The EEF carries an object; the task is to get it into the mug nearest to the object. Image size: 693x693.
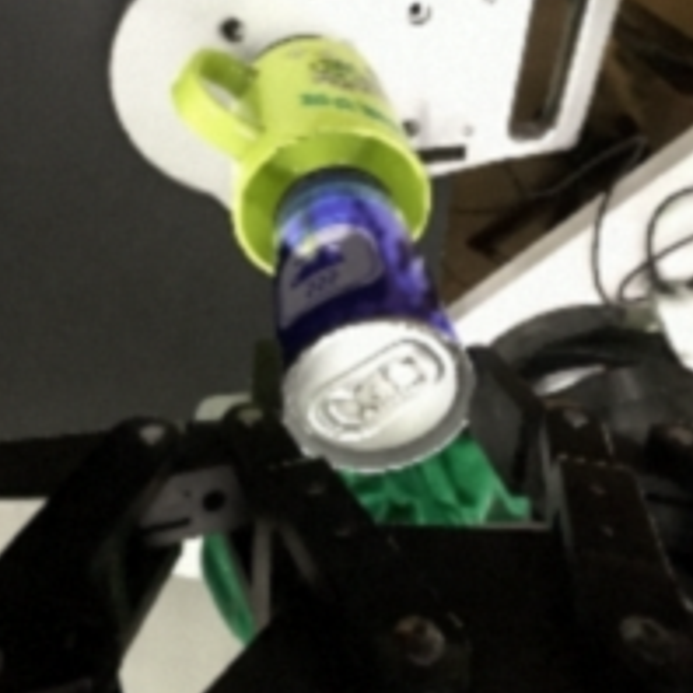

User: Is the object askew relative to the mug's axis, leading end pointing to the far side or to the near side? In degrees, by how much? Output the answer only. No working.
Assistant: 12° to the far side
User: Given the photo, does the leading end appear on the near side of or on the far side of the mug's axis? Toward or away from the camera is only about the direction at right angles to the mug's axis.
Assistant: Near side
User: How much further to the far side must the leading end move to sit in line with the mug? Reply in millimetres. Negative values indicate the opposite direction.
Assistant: 4
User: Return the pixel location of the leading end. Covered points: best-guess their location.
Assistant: (335, 224)
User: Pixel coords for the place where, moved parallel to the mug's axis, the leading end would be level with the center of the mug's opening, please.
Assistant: (331, 207)
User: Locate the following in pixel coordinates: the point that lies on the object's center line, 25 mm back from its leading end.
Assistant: (342, 253)
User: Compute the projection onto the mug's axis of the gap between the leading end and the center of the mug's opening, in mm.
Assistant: 12
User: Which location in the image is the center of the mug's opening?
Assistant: (332, 215)
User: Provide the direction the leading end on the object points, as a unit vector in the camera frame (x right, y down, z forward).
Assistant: [-0.03, -0.47, 0.88]
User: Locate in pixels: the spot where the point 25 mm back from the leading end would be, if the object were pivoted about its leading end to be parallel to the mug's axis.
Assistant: (344, 264)
